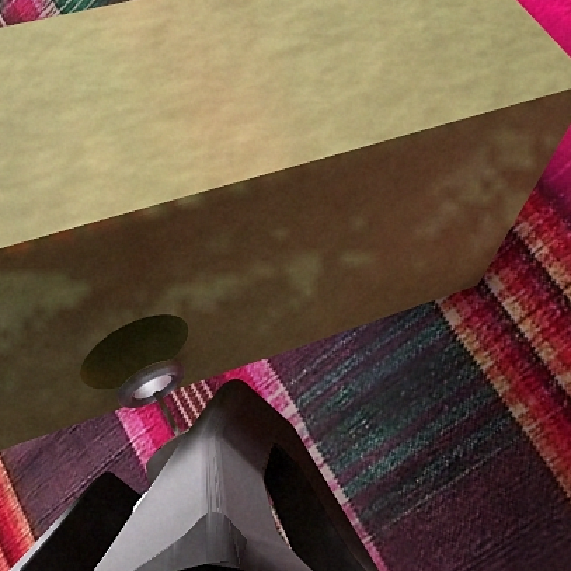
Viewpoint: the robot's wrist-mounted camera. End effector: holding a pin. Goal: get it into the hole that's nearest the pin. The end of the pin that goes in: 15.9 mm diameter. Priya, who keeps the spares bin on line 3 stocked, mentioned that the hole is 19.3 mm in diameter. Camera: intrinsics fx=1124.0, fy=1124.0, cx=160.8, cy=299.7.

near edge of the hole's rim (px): (121, 327)
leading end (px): (146, 375)
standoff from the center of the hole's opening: 1 mm
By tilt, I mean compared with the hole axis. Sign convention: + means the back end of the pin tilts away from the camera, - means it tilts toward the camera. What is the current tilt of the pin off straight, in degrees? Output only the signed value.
+7
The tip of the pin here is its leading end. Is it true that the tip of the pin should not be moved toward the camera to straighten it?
Yes
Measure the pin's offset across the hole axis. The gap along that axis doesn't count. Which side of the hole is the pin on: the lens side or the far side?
the far side
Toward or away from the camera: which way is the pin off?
Away from the camera
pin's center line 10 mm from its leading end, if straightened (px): (172, 424)
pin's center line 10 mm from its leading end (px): (174, 425)
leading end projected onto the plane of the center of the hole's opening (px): (145, 372)
